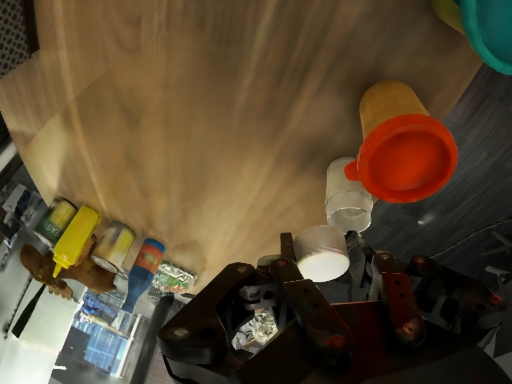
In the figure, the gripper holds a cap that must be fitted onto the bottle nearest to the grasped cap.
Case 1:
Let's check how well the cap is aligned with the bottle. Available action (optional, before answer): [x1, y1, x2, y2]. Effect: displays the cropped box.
[230, 100, 420, 290]
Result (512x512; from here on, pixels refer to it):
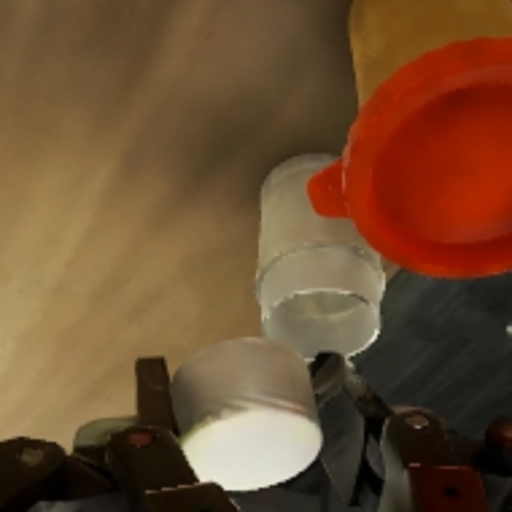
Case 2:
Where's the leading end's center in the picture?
[239, 384]
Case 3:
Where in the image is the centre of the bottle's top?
[321, 328]
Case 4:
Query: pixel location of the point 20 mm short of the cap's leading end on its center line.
[250, 456]
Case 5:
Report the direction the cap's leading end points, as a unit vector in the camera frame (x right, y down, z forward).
[0.03, -0.65, 0.76]
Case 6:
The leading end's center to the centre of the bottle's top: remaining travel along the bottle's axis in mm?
16 mm
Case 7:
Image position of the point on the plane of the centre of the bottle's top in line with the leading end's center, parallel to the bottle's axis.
[243, 331]
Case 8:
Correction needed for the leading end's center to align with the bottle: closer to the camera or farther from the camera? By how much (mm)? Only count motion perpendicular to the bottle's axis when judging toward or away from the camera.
closer, 2 mm
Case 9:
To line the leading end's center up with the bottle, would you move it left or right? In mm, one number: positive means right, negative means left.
19
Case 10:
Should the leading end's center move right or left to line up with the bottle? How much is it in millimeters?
right, 19 mm
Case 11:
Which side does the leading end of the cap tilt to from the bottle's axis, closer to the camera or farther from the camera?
farther
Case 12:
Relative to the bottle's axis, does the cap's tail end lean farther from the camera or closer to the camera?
closer
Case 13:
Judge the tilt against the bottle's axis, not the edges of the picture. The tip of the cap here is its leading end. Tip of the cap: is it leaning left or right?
Left.
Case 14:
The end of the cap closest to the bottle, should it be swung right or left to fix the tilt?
It should be swung right.
